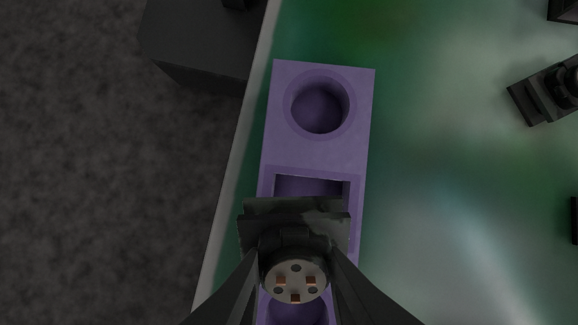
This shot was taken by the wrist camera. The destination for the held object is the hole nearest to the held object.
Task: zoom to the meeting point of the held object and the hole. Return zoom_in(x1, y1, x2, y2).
zoom_in(210, 100, 410, 300)
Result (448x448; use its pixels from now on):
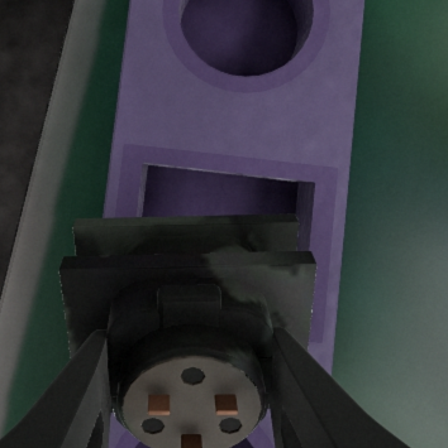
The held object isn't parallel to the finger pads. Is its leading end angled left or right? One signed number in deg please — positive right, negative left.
0
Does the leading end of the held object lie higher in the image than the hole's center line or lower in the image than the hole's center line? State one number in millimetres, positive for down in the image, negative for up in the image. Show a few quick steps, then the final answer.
Leading end at (186,285), hole at (221,241)
Gap along the axis ≈ 29.0 mm
Pushed straight in, it lands at (186,266)
Its miss has a component of 24.9 px down in the image
Scale that way ≈ 3.29 px/mm
Offset = 24.9 / 3.29 = 7.6 mm
Answer: 7.6
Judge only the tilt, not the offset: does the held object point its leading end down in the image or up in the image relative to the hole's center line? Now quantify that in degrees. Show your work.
Leading end at (186,285)
30 mm back along its center line: (190,384)
If it were straight, that would be at (187,317)
The difference has a component of 72.9 px down in the image
At about 5.27 px/mm, that's 72.9 / 5.27 = 13.8 mm
Its rear end leans asin(13.8 / 30) = 27° that way, so its leading end points up in the image
Answer: Up, 27°
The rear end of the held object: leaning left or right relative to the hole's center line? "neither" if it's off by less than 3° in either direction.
neither
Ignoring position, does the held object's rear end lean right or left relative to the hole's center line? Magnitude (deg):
Right, 1°
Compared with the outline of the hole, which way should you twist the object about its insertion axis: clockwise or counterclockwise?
Twist it clockwise.
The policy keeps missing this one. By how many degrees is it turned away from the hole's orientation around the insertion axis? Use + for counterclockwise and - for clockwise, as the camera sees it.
8°
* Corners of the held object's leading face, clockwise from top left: (75,217), (295,212), (285,345), (90,350)
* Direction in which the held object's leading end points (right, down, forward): [-0.01, -0.39, 0.92]
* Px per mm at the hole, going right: 3.2
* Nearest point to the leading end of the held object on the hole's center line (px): (229,255)
